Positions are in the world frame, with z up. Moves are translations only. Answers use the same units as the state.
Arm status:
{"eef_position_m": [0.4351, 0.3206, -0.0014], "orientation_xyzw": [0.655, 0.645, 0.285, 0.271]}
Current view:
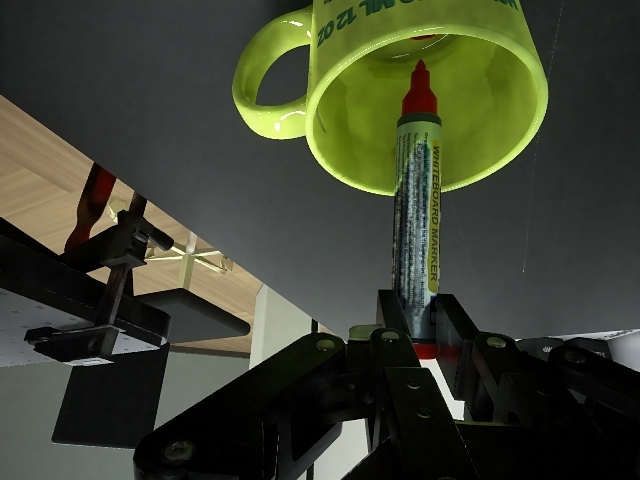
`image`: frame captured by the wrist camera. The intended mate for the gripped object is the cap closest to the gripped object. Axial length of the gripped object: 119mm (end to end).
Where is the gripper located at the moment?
[0.4351, 0.3206, -0.0014]
